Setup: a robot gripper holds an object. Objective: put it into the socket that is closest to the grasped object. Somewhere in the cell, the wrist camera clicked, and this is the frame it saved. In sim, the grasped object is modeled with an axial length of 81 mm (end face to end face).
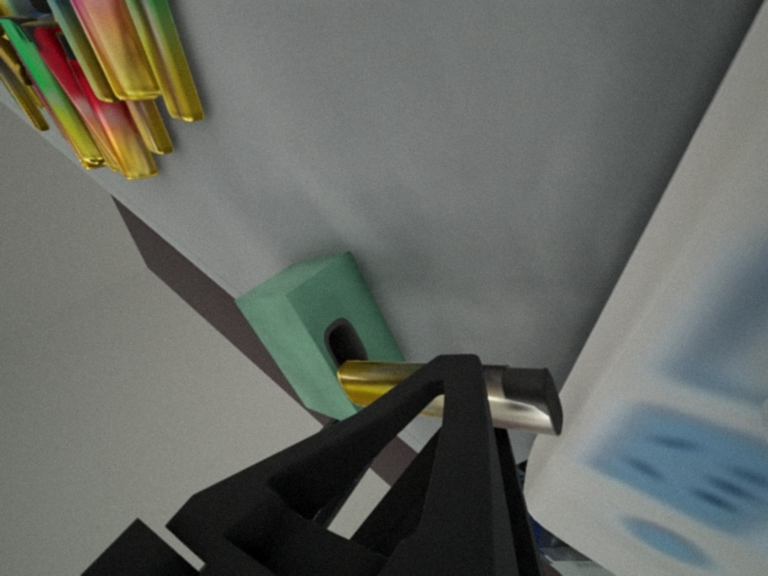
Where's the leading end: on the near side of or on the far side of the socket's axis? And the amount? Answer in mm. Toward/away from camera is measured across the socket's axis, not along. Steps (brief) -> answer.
Leading end at (349, 382), socket at (347, 350)
Gap along the axis ≈ 6.8 mm
Pushed straight in, it lands at (340, 380)
Its miss has a component of 1.1 px to the near side
Scale that way ≈ 1.73 px/mm
Offset = 1.1 / 1.73 = 0.6 mm
Answer: 0.6 mm to the near side

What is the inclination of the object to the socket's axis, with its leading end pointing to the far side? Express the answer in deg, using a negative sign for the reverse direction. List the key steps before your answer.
If it were straight, the object would be seen about 40° from end-on
It's seen about 43° from end-on
Its back end leans 43 - 40 = 3° to the far side, so its leading end points to the near side
Answer: -3
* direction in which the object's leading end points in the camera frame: [-0.75, 0.13, 0.64]
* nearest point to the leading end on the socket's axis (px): (357, 351)
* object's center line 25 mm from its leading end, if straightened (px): (391, 392)
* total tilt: 6°
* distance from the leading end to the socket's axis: 13.8 mm
